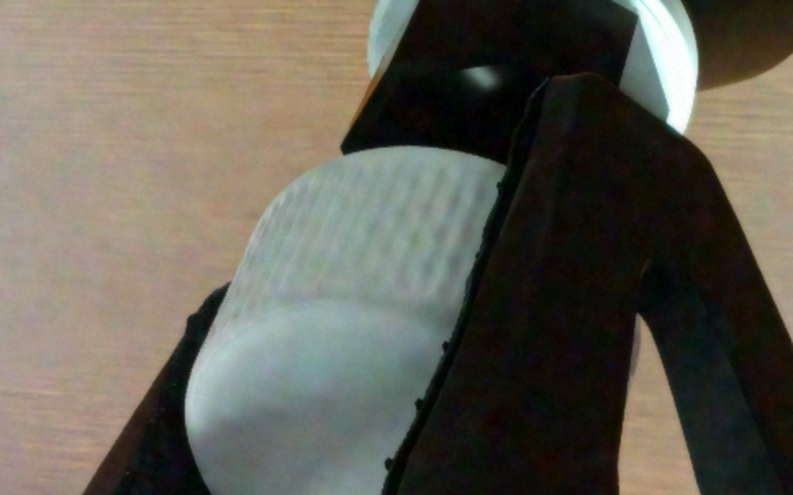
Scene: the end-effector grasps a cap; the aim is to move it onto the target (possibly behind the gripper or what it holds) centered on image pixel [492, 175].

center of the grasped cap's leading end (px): (441, 310)
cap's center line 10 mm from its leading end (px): (409, 401)
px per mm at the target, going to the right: 12.4
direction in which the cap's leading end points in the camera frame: [0.17, -0.52, 0.84]
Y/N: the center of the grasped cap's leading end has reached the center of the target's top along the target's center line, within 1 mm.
no
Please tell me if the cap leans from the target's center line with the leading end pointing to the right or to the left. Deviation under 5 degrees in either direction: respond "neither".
neither
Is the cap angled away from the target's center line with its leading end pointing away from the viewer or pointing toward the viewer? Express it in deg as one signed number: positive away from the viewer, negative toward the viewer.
1.2
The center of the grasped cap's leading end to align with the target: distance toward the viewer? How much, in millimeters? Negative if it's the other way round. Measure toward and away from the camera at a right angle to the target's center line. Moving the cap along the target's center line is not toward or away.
2.8
